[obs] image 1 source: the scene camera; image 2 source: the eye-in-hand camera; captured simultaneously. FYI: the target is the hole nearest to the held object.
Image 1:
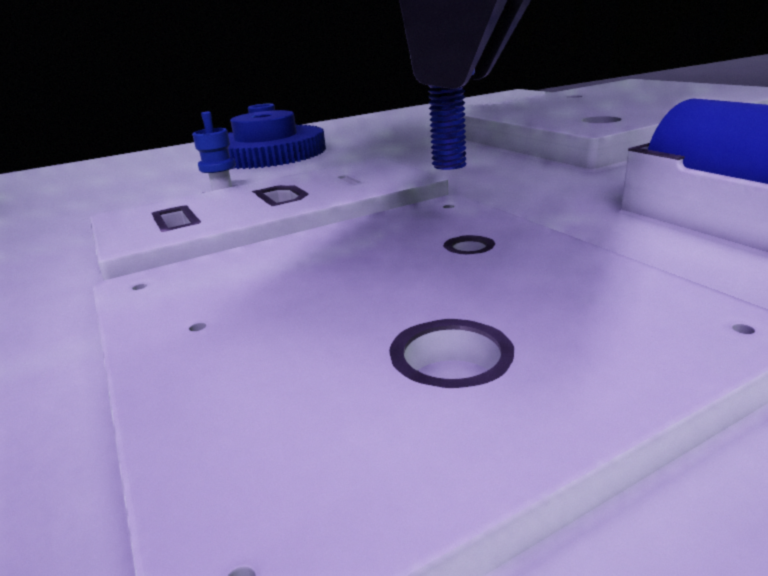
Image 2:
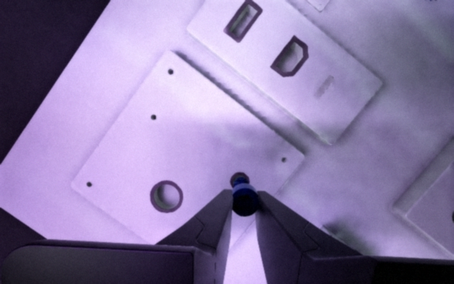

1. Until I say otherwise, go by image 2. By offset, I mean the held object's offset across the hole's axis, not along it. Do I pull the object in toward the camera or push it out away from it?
Push it out away from the camera, 4.7 mm.
